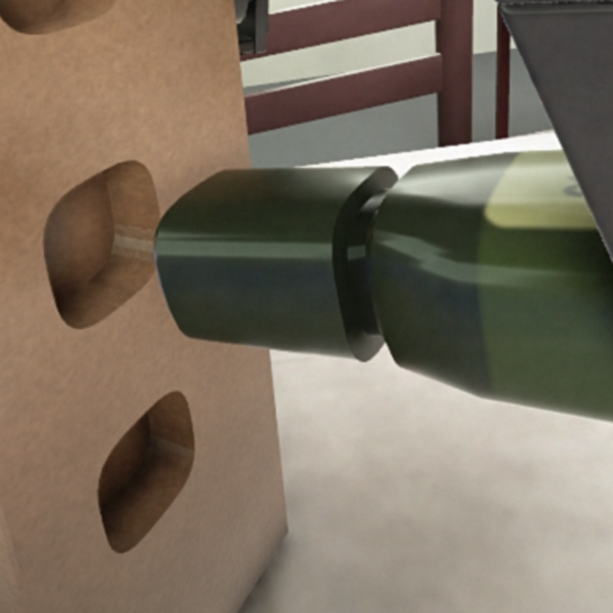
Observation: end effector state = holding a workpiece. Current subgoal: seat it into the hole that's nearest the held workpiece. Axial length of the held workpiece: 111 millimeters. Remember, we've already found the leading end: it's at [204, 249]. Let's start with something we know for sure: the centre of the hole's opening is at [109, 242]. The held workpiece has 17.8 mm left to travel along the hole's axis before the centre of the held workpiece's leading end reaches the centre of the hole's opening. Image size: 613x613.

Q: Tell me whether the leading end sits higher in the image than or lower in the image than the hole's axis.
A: higher

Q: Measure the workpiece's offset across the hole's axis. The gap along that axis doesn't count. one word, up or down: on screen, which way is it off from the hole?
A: up

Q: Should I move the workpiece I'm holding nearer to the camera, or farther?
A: I should move it farther.

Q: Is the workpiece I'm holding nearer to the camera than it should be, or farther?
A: It's nearer than it should be.

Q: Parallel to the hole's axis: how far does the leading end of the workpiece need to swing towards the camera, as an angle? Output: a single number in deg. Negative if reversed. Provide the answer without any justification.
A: 5

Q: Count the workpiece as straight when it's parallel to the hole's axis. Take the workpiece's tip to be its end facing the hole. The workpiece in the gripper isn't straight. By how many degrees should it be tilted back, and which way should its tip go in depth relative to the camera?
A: 5°, tip toward the camera

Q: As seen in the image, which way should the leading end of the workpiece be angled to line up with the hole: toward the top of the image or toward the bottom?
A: top

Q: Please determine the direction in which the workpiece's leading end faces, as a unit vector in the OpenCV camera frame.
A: [-0.78, 0.01, 0.63]

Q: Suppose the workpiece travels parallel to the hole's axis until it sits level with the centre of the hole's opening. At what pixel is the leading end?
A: [107, 232]

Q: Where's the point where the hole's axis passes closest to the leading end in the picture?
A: [206, 261]
